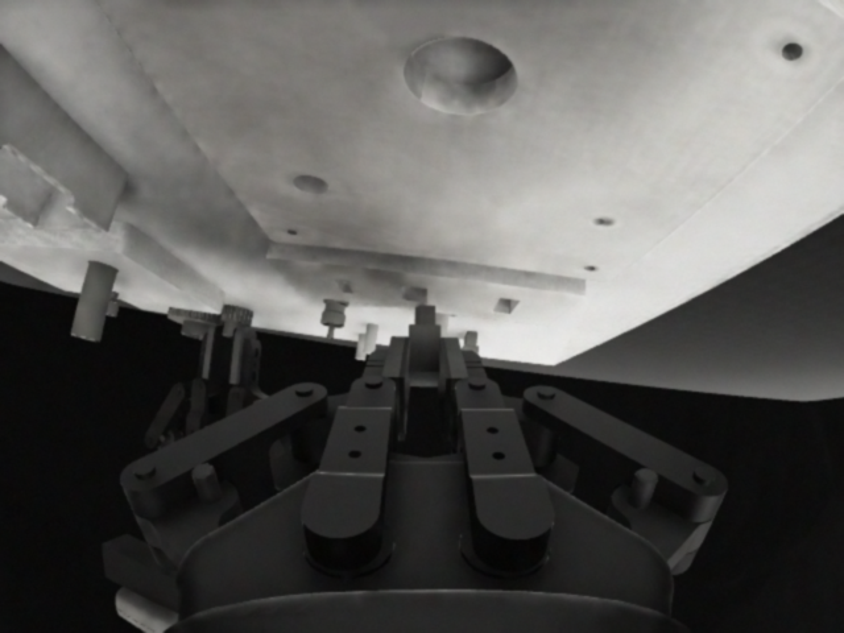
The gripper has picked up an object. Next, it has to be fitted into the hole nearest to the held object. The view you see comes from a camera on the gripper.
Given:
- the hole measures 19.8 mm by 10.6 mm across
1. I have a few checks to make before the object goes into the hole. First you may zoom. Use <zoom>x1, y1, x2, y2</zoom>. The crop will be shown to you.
<zoom>340, 260, 510, 430</zoom>
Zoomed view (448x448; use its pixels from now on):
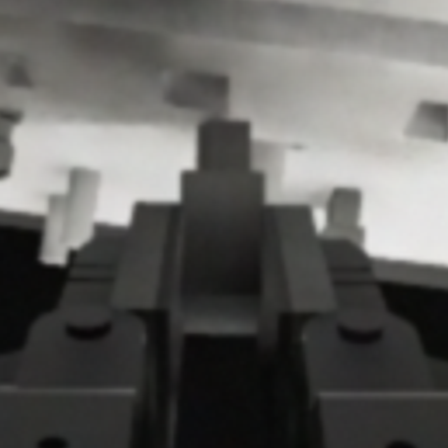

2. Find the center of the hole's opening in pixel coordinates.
(193, 92)

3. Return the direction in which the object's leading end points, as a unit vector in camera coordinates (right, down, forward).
[0.02, -0.92, 0.40]

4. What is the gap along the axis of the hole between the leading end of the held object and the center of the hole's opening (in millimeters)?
7.3

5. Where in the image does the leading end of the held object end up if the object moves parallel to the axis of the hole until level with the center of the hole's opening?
(229, 97)

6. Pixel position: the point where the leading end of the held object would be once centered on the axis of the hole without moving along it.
(187, 138)

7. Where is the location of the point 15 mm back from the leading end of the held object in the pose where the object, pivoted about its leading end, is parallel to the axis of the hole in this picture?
(210, 241)

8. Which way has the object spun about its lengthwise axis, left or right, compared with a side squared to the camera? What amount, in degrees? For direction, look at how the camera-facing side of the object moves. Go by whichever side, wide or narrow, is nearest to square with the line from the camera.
0.5° right

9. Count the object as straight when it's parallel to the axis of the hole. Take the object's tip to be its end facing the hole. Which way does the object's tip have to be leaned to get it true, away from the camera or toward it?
Toward

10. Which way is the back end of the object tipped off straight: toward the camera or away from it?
The back end is tipped toward the camera.

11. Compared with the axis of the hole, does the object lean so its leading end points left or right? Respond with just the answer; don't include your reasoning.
Left

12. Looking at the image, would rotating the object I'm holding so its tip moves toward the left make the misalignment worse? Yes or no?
Yes

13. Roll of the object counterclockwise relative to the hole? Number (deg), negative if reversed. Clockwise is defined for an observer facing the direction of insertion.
0.1

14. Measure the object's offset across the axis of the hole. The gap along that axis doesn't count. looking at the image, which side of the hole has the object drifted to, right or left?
right

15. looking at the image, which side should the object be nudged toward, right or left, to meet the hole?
left

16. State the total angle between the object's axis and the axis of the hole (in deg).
11.8
